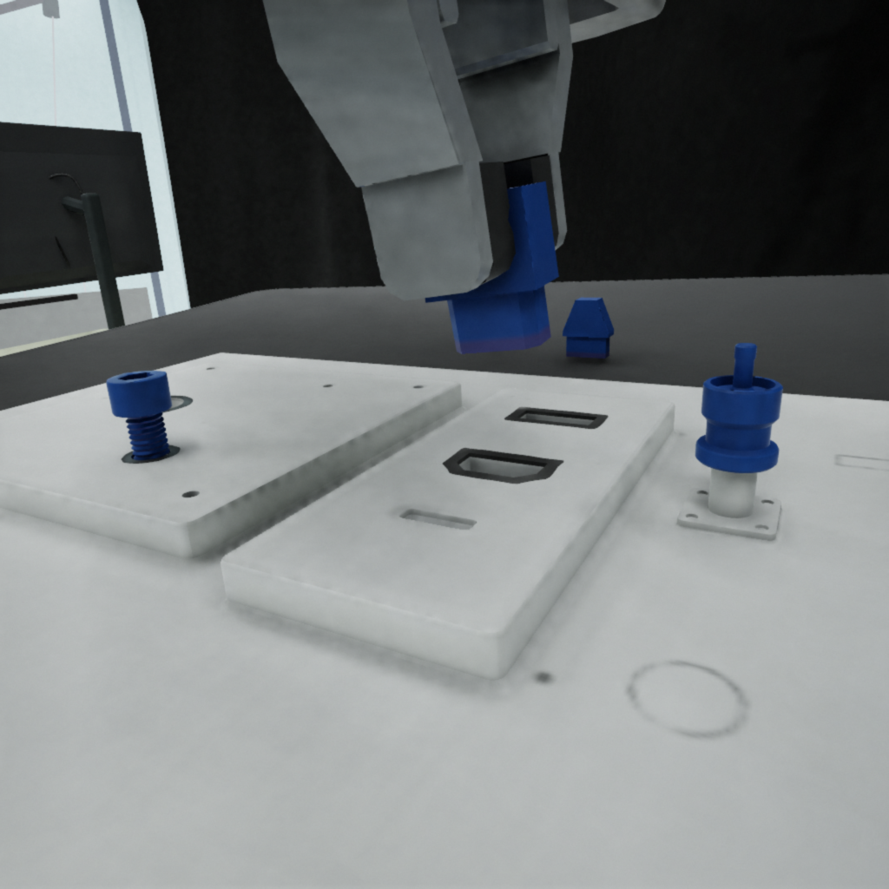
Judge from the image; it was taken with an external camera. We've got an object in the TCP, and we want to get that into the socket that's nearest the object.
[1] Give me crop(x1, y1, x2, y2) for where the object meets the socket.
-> crop(320, 200, 670, 550)
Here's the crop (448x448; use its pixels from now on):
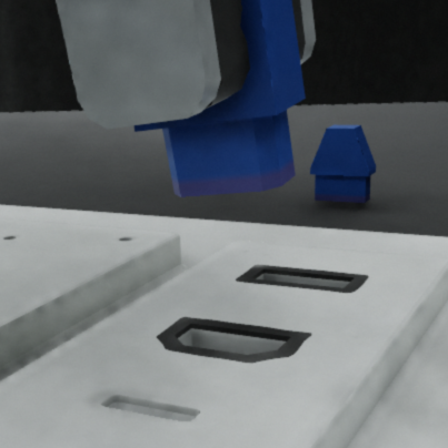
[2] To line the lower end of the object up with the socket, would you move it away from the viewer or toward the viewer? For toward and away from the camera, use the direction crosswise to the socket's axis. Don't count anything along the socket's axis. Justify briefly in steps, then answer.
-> Lower end at (231, 186), socket at (227, 339)
Gap along the axis ≈ 27.2 mm
Pushed straight in, it lands at (235, 360)
Its miss has a component of 21.3 px toward the viewer
Scale that way ≈ 2.29 px/mm
Offset = 21.3 / 2.29 = 9.3 mm
Final answer: away
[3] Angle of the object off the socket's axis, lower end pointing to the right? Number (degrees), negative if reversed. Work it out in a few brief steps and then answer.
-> Lower end at (231, 186)
10 mm back along its center line: (220, 118)
If it were straight, that would be at (230, 116)
The difference has a component of 9.9 px to the left
At about 7.13 px/mm, that's 9.9 / 7.13 = 1.4 mm
Its tail end leans asin(1.4 / 10) = 8° that way, so its lower end points to the right
Final answer: +8
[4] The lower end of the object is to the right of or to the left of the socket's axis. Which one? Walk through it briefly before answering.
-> Lower end at (231, 186), socket at (227, 339)
Gap along the axis ≈ 27.2 mm
Pushed straight in, it lands at (235, 360)
Its miss has a component of 6.8 px to the right
Scale that way ≈ 6.27 px/mm
Offset = 6.8 / 6.27 = 1.1 mm
Final answer: right
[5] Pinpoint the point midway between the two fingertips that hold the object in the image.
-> (214, 104)
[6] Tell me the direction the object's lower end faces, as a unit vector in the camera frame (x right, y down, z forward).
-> [0.19, 0.92, 0.34]
